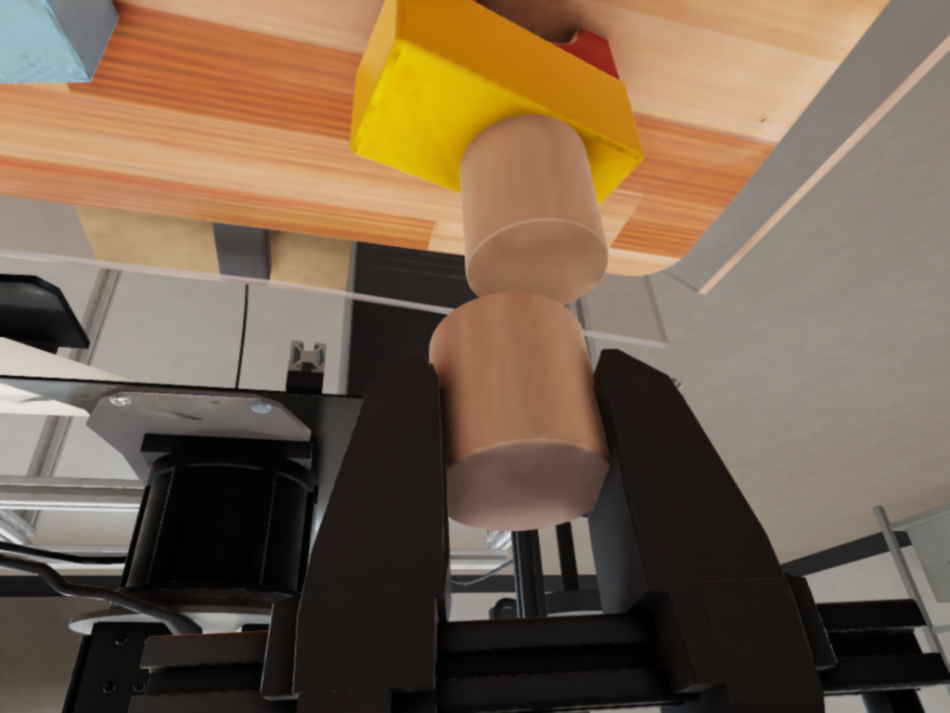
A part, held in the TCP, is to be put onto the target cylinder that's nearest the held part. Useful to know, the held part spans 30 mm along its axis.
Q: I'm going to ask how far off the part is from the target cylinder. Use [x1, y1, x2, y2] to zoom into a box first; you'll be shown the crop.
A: [310, 150, 820, 660]
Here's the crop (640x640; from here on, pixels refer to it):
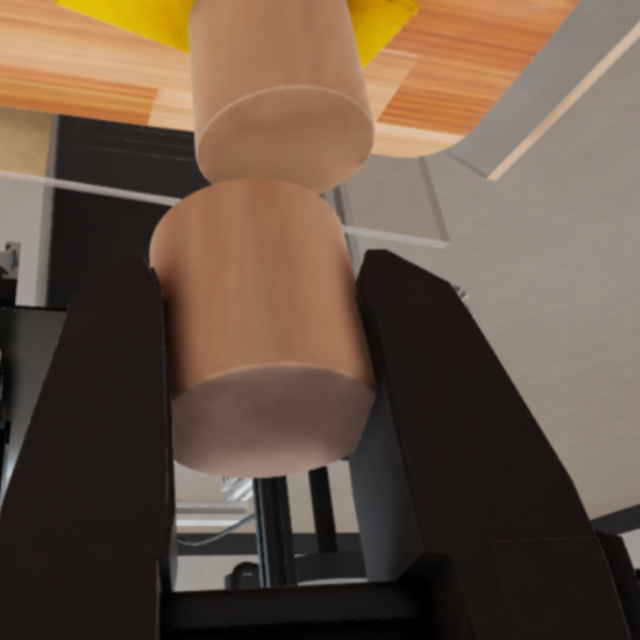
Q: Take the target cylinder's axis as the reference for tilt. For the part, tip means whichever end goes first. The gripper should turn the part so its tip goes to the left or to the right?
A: So the tip goes to the right.
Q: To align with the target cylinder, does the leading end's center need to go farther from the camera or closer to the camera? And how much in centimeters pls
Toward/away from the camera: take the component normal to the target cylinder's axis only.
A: 0.17 cm closer
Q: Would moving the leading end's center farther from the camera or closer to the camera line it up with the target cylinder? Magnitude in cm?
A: 0.17 cm closer
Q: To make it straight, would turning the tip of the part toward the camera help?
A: Yes
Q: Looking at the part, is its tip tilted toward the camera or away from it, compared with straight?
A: away
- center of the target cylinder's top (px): (285, 151)
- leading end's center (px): (246, 246)
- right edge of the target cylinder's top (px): (376, 139)
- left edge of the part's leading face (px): (151, 259)
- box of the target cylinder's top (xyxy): [195, 86, 376, 204]
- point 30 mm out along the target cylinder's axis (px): (308, 320)
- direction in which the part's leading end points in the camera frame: [-0.06, -0.75, 0.66]
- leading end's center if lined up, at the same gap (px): (296, 234)
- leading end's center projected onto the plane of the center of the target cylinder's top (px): (238, 164)
